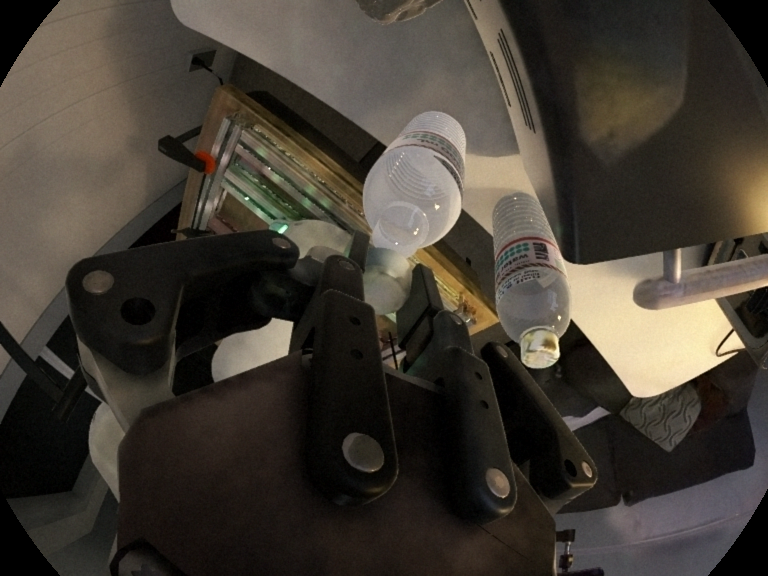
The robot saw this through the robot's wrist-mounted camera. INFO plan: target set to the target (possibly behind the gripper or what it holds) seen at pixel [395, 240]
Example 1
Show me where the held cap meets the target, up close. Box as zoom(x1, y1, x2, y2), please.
zoom(310, 200, 450, 340)
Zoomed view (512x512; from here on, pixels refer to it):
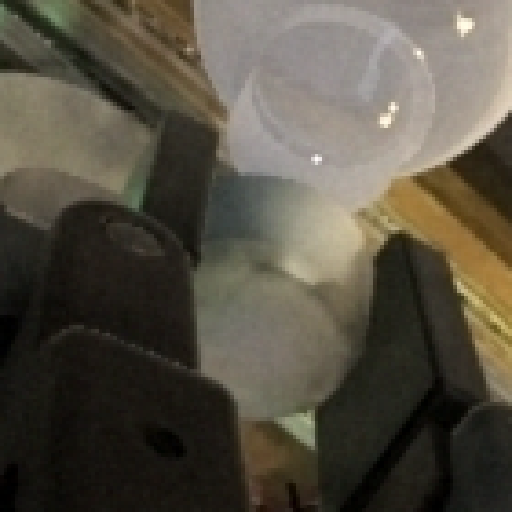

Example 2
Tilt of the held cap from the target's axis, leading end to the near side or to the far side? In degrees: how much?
far side, 5 degrees

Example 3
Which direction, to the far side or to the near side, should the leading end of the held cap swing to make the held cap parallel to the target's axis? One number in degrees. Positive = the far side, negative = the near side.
-5

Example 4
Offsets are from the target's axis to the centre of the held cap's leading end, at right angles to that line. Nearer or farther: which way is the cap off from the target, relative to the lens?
Farther
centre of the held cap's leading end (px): [262, 267]
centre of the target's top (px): [311, 147]
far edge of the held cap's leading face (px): [233, 342]
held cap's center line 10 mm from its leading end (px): [248, 321]
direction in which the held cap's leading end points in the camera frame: [0.15, -0.66, 0.74]
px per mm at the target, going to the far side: 5.8
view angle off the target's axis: 37 degrees
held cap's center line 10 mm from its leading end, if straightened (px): [240, 323]
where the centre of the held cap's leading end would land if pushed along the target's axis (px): [306, 156]
